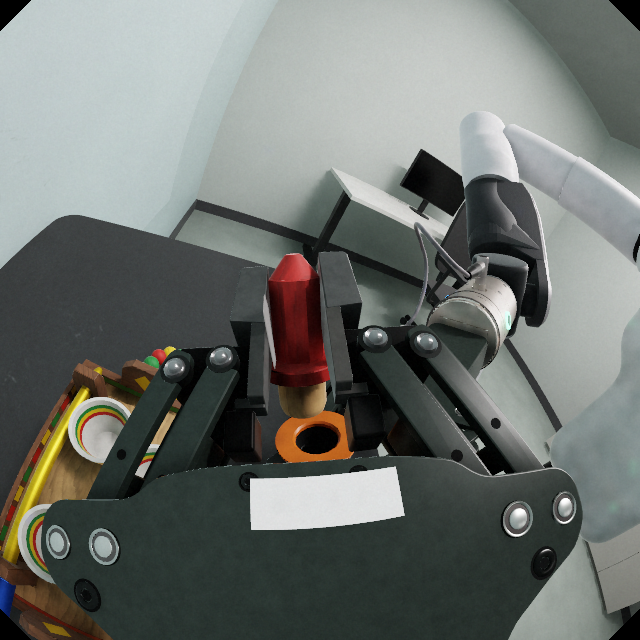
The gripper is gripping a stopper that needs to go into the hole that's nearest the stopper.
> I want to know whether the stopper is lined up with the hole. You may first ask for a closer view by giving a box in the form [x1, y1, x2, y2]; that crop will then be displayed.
[160, 220, 440, 500]
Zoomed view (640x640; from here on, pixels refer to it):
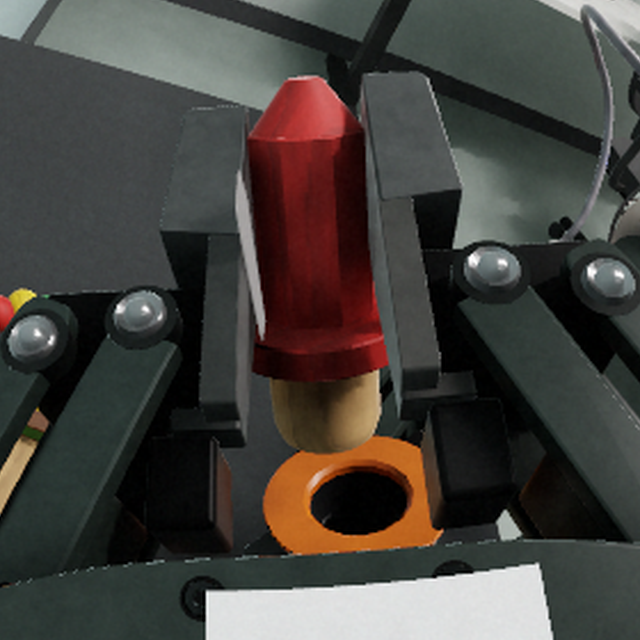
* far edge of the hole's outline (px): (353, 461)
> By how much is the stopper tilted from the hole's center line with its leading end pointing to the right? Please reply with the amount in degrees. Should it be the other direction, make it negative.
-1
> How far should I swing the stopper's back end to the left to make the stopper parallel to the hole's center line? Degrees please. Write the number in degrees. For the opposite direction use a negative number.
1
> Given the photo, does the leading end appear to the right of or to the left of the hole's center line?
left
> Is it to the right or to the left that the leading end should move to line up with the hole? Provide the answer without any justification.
right
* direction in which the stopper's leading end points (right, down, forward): [0.04, 0.95, 0.29]
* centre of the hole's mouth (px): (357, 495)
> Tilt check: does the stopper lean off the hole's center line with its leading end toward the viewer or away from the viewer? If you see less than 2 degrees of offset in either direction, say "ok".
toward
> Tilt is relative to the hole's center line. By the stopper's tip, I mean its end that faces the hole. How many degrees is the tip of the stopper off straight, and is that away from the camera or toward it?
6°, toward the camera
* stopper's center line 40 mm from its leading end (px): (306, 125)
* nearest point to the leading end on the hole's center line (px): (351, 426)
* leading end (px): (328, 428)
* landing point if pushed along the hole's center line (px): (336, 497)
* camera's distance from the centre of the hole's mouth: 10.1 cm
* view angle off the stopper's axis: 56 degrees
